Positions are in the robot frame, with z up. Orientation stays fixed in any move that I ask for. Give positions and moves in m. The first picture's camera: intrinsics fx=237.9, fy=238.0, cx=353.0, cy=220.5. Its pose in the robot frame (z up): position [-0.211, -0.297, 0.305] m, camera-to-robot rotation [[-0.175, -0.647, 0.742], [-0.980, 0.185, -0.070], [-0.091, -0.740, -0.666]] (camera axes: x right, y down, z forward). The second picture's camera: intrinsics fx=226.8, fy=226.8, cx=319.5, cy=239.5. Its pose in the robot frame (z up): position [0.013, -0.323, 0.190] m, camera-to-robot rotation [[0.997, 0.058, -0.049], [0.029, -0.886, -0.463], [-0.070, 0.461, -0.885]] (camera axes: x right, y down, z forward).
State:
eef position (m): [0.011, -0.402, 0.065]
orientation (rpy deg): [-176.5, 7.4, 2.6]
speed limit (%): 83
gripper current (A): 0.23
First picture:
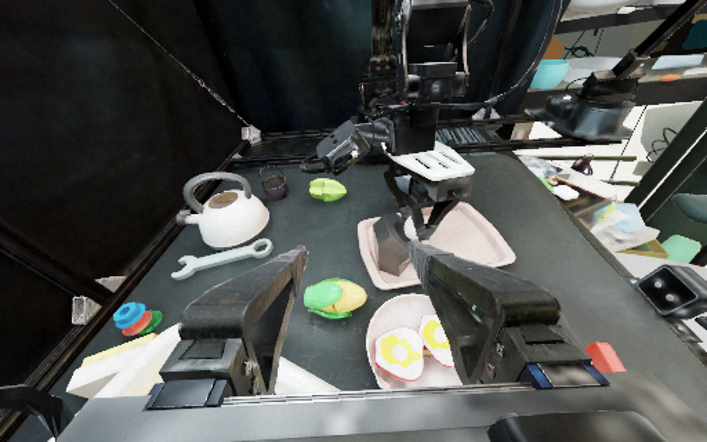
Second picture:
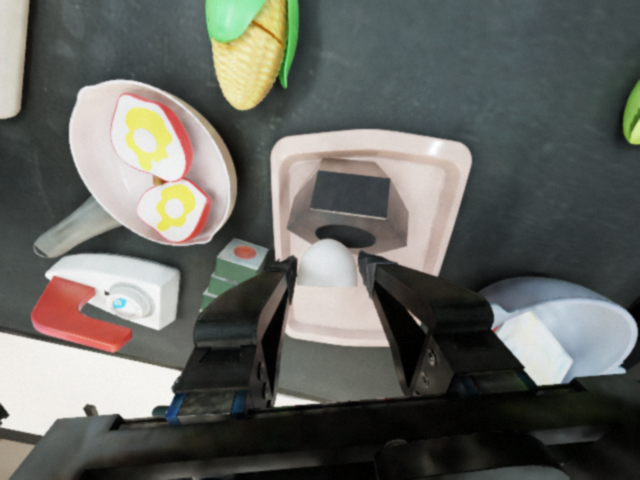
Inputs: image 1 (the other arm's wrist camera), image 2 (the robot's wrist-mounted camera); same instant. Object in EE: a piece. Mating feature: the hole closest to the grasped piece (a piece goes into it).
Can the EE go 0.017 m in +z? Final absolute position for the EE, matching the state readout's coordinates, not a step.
[0.011, -0.402, 0.082]
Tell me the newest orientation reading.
[-176.5, 7.4, 2.6]
